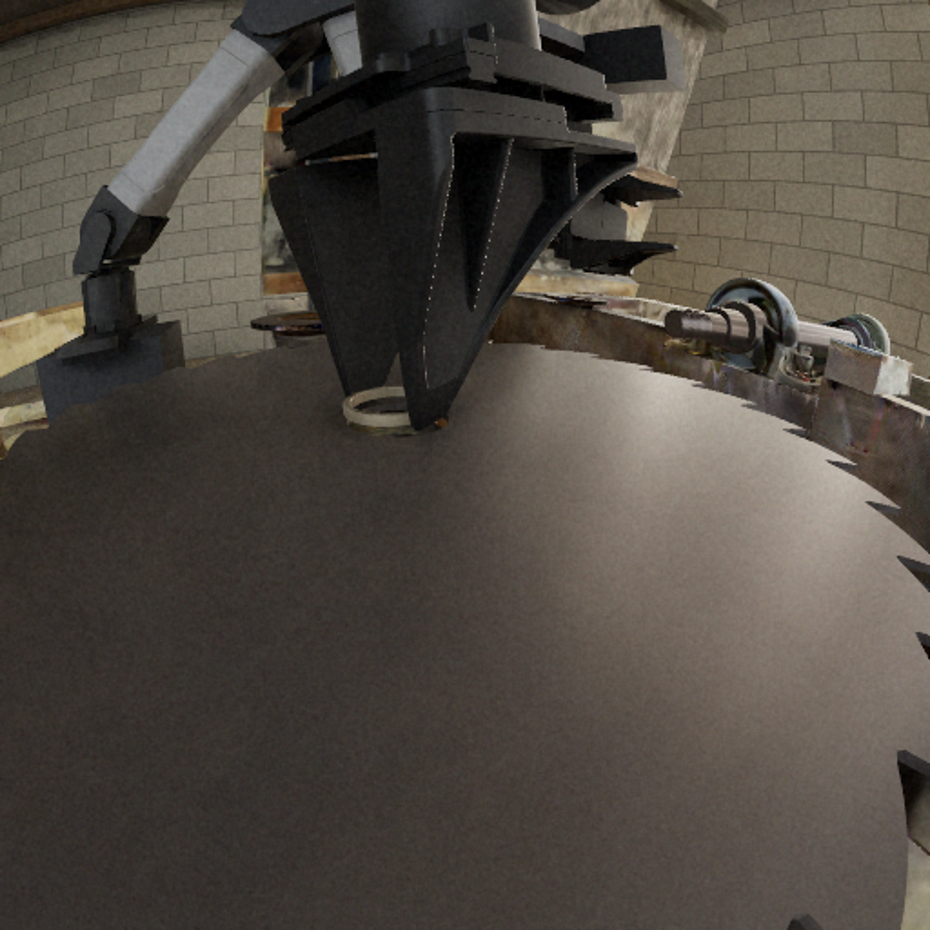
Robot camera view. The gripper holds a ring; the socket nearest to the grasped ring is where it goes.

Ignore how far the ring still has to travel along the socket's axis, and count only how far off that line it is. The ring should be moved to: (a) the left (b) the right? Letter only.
b

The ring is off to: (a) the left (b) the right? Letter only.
a

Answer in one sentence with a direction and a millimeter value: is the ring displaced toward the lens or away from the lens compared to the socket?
It is displaced 4 mm away from the lens.

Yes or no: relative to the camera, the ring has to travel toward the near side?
Yes

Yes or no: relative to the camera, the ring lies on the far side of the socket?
Yes
